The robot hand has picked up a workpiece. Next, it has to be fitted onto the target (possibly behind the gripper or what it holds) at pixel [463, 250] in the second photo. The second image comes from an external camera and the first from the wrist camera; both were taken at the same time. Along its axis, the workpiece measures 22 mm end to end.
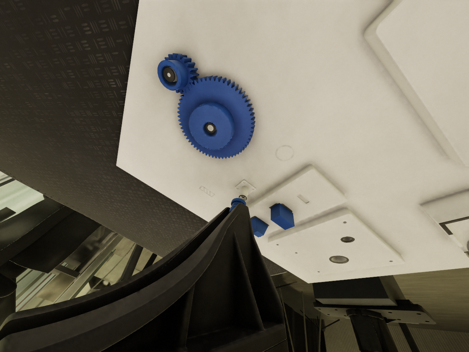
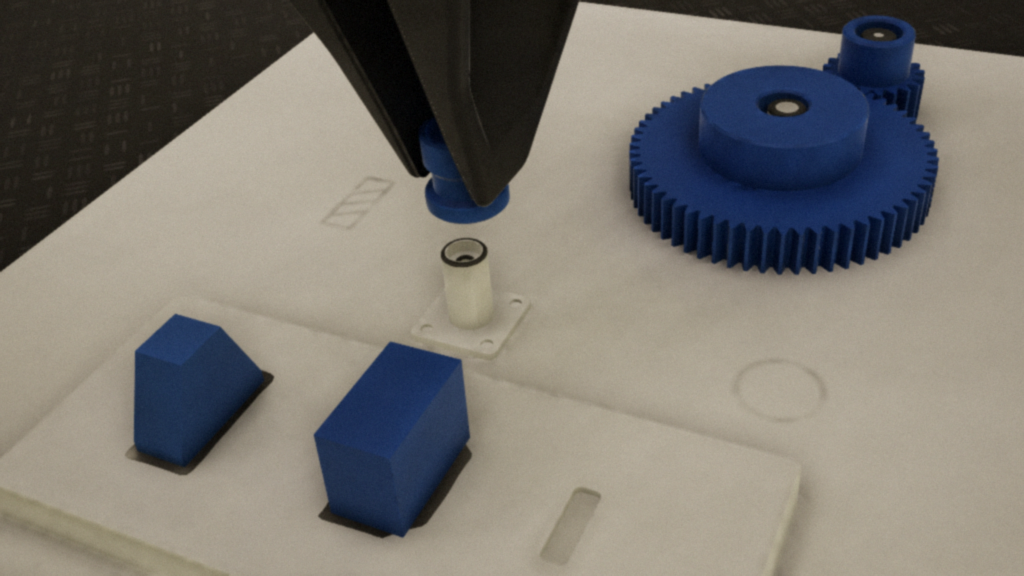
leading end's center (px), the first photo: [238, 202]
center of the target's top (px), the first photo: [242, 198]
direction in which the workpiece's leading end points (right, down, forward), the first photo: [0.22, -0.61, 0.76]
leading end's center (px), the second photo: [468, 201]
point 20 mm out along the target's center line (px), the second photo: [452, 154]
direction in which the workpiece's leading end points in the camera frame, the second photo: [0.06, 0.78, 0.62]
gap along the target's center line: 8.6 mm
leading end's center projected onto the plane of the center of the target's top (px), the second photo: [472, 241]
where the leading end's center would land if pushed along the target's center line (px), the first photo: [240, 196]

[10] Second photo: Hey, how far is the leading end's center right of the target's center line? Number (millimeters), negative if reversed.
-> 1.8

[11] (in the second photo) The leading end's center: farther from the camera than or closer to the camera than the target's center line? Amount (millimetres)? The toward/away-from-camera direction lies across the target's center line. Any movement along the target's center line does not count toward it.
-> farther, 2.5 mm

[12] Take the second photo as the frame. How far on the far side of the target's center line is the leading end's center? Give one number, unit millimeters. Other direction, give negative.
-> 2.5
